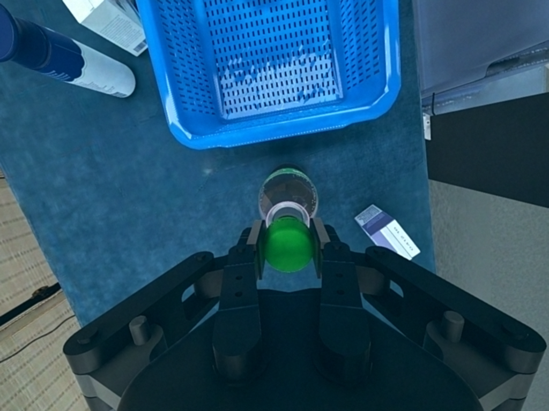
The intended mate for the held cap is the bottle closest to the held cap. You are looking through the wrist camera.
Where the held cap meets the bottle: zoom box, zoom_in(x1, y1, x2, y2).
zoom_in(230, 200, 330, 300)
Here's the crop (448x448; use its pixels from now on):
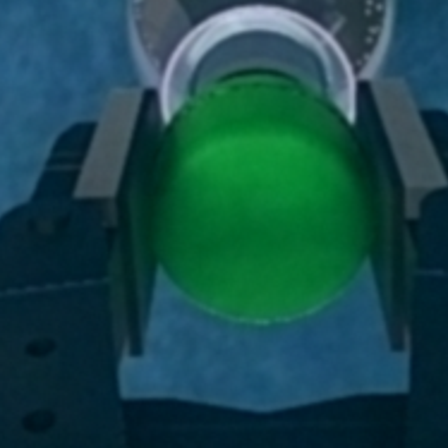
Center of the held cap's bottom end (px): (258, 172)
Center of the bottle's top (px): (258, 135)
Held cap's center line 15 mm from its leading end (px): (261, 223)
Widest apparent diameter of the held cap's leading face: 211 px
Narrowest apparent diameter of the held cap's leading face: 189 px
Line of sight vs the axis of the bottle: 20°
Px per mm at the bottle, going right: 6.5
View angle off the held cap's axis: 27°
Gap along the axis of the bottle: 1.11 cm
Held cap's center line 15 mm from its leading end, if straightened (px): (258, 216)
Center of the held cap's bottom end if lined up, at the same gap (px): (258, 161)
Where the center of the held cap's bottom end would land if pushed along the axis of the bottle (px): (258, 144)

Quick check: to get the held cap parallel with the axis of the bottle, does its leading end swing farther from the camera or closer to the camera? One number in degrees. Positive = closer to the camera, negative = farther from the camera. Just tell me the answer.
-4

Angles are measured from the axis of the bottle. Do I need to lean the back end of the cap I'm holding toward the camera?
Yes.

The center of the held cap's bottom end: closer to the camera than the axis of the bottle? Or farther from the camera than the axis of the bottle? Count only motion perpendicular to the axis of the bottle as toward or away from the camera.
Farther

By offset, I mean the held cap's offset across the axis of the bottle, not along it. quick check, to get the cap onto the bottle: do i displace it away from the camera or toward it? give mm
toward the camera, 1.6 mm
